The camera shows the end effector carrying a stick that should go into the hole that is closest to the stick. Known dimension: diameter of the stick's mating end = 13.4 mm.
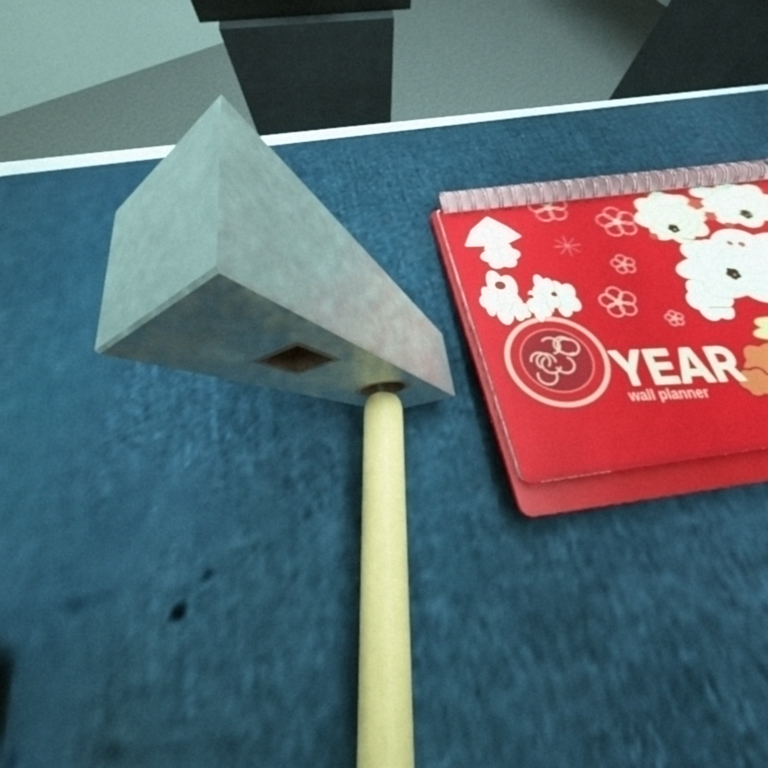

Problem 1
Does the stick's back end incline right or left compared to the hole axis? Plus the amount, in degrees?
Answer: left, 7°
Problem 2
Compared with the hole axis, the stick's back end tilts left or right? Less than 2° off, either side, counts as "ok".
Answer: left
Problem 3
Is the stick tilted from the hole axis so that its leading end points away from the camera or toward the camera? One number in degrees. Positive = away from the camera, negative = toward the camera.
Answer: 0
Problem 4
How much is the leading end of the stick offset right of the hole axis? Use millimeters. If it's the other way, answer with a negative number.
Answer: -0.2
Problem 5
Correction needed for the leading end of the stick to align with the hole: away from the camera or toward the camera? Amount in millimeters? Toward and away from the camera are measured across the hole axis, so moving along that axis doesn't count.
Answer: toward, 5.2 mm
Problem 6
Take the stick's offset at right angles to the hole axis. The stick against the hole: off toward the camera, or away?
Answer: away
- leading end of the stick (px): x=383, y=393
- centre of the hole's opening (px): x=383, y=389
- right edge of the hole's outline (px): x=406, y=385
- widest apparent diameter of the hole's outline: 46 px
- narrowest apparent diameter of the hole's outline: 12 px
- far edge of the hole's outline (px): x=383, y=394
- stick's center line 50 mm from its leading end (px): x=384, y=551
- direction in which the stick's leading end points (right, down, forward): [-0.01, -0.96, 0.27]
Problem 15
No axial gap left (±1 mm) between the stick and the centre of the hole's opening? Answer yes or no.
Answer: yes
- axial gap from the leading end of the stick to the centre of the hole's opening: 0.1 mm
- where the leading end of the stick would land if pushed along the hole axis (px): x=383, y=392
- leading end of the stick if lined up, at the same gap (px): x=383, y=389
